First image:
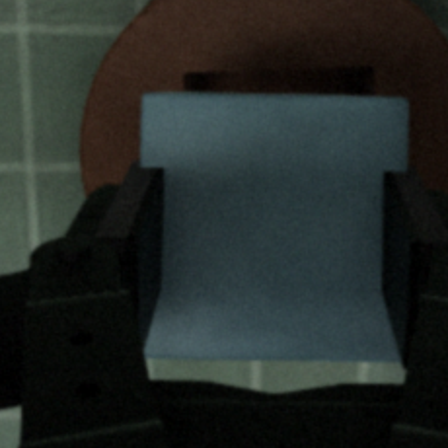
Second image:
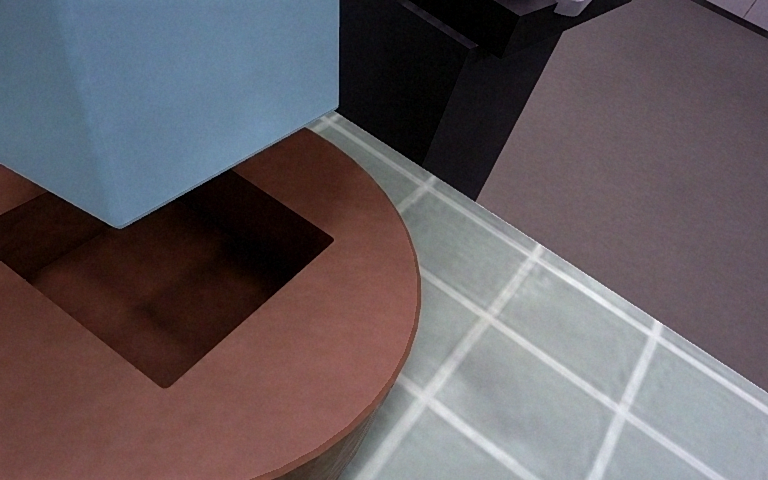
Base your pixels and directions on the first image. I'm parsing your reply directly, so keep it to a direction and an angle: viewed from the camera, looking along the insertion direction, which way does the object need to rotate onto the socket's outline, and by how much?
counterclockwise 3°
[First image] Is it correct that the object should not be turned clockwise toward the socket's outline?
Yes
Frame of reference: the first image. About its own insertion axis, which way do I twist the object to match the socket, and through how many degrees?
Counterclockwise, through 3 degrees.
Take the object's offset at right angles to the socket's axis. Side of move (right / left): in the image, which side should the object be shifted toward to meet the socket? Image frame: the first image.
Right
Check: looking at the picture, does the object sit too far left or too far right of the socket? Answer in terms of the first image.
Too far left
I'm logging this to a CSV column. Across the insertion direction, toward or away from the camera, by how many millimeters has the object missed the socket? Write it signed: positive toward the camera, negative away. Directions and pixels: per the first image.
2.9
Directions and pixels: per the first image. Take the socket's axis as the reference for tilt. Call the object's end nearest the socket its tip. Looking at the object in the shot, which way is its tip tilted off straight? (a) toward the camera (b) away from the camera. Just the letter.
b
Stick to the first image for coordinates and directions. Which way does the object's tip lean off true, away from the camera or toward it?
Away
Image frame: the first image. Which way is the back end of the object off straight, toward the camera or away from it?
Toward the camera, by 15°.
